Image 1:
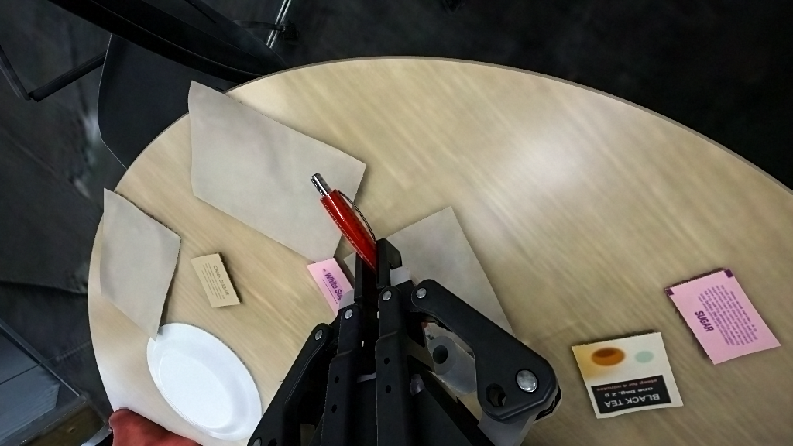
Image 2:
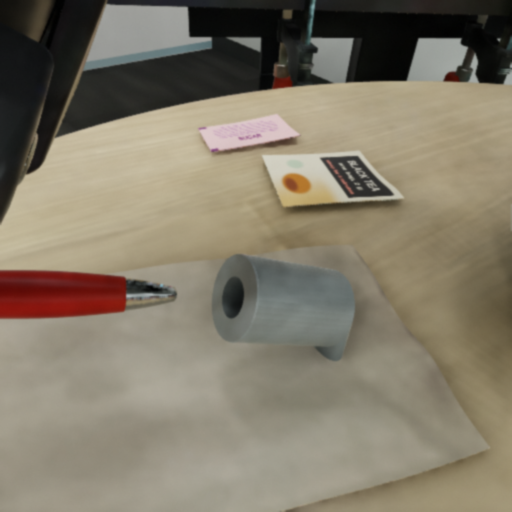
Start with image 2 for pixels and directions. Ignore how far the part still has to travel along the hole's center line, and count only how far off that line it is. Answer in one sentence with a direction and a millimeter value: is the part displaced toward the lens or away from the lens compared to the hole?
It is displaced 5.4 mm away from the lens.

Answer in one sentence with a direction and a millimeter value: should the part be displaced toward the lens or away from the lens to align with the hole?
It should be displaced 5.4 mm toward the lens.

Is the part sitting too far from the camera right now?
Yes

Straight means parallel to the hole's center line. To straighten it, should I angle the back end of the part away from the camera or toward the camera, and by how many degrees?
Toward the camera, 12 degrees

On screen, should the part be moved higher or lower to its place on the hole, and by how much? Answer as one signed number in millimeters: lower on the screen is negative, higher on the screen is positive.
+0.8 mm

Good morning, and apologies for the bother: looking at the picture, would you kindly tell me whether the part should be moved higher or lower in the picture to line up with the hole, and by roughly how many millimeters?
Higher, by 0.8 mm

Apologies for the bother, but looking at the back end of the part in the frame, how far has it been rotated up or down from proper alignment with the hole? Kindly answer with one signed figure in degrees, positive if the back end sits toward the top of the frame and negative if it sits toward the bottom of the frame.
-6°
